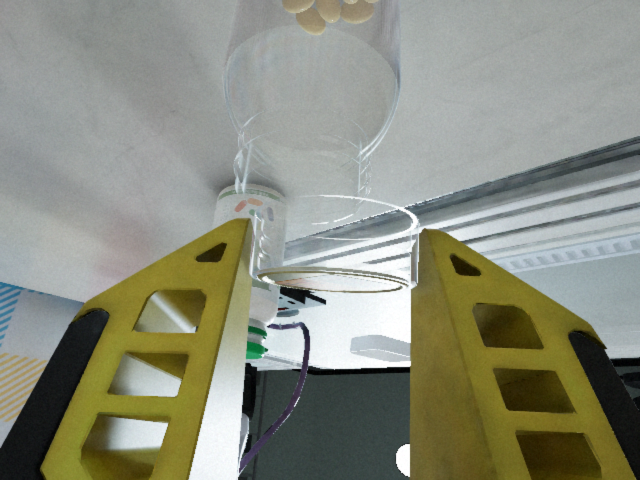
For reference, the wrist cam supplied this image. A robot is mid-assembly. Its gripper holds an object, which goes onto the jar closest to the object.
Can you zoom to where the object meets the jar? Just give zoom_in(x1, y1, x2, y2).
zoom_in(170, 40, 540, 410)
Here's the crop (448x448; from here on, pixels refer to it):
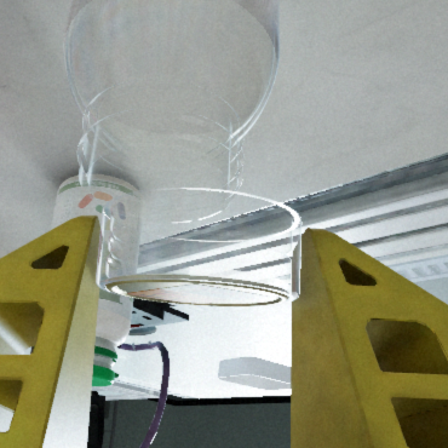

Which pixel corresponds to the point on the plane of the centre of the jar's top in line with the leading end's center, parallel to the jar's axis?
(203, 184)

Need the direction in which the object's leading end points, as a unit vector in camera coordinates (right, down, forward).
[0.07, -0.97, 0.22]

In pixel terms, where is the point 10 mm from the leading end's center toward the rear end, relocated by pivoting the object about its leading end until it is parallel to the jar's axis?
(198, 266)

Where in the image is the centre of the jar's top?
(158, 188)

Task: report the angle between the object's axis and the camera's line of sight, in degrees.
74.5

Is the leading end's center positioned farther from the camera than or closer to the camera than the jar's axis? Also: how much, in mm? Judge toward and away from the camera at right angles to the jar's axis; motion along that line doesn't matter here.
3.2 mm closer

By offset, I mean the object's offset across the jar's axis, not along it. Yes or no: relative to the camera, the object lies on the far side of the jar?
No

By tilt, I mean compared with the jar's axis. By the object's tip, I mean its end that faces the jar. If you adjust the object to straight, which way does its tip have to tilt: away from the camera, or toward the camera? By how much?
Away from the camera, 11.0 degrees

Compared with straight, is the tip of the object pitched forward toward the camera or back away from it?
The tip is pitched forward toward the camera.

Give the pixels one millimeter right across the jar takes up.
4.8

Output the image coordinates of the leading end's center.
(201, 219)

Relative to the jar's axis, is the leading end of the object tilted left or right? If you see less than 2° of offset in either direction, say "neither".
neither

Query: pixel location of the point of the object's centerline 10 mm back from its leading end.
(198, 269)

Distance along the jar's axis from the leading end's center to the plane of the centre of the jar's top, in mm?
7.9 mm
